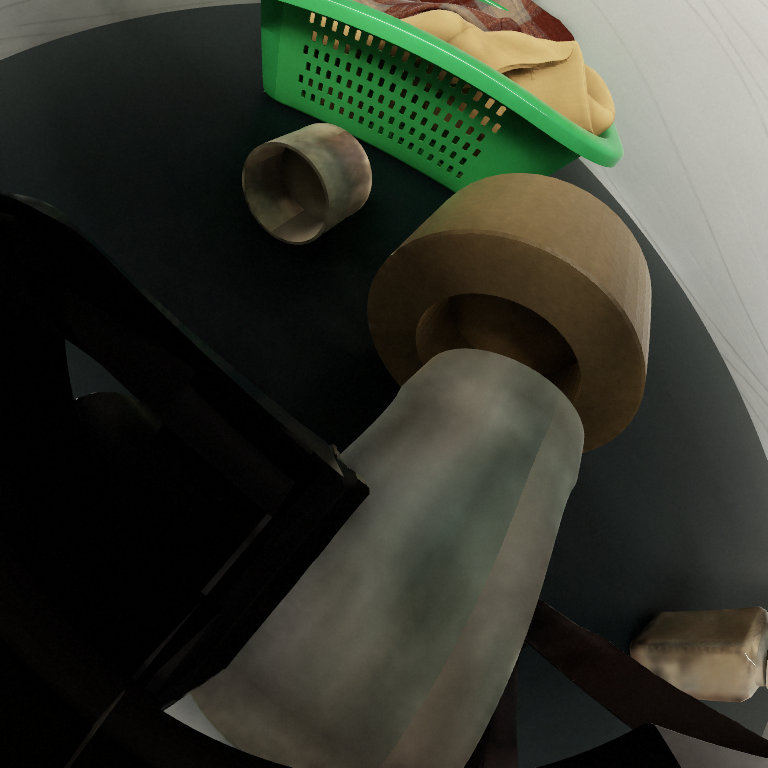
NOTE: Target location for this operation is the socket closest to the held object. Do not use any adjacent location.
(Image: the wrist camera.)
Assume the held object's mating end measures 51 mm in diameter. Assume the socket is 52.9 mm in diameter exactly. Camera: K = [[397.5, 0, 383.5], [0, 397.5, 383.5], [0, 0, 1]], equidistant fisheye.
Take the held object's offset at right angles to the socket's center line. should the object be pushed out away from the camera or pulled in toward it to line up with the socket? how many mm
pushed out away from the camera, 6.2 mm

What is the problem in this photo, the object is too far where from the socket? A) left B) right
B

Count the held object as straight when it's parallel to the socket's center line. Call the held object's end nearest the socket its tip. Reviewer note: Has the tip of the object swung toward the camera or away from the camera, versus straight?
The tip has swung 4° toward the camera.

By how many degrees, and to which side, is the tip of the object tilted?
3° to the right
